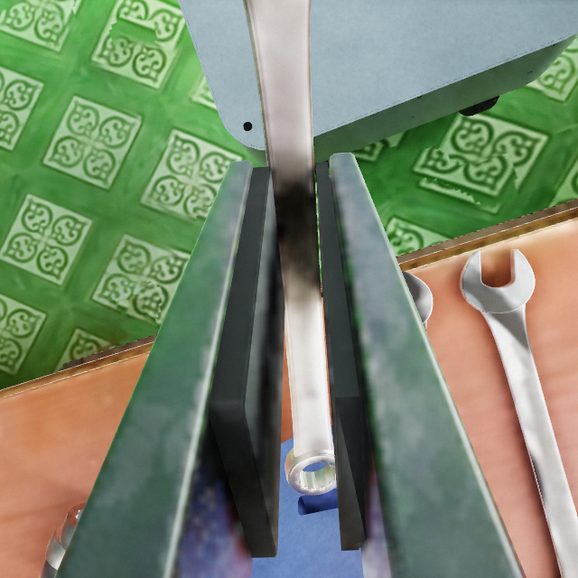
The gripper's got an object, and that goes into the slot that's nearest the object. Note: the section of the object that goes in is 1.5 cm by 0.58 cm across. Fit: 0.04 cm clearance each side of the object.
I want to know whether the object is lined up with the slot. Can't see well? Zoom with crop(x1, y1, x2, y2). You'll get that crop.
crop(100, 288, 390, 578)
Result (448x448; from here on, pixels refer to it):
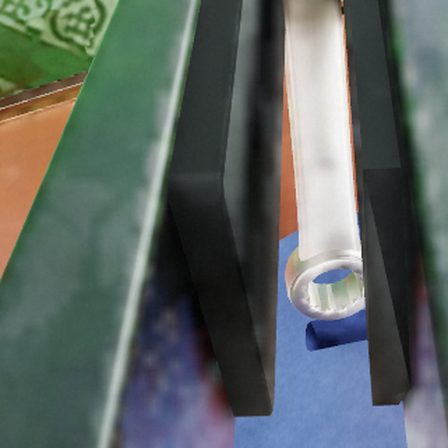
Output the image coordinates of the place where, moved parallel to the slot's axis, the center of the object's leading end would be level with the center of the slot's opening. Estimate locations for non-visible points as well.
(350, 346)
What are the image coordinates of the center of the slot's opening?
(347, 328)
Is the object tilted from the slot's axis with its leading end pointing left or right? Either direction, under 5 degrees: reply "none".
left
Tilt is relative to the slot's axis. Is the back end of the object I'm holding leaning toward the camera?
Yes.
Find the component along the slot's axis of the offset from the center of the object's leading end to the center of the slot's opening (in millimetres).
9.3 mm
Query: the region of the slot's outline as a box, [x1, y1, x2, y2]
[305, 304, 392, 352]
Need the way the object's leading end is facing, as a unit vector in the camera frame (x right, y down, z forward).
[0.09, 0.88, 0.47]
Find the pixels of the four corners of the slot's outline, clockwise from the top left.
(305, 322), (389, 304), (392, 334), (305, 352)
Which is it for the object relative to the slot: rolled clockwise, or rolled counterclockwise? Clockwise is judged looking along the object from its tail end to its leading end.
counterclockwise
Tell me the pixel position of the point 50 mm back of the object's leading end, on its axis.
(312, 55)
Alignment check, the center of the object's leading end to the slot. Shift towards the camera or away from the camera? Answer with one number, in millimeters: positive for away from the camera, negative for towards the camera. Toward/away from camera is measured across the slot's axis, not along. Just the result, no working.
3.9
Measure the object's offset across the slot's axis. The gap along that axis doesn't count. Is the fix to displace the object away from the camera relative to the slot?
Yes
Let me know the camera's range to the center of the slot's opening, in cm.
13.9 cm
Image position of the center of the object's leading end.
(334, 308)
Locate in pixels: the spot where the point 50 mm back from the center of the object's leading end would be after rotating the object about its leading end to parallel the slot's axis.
(232, 53)
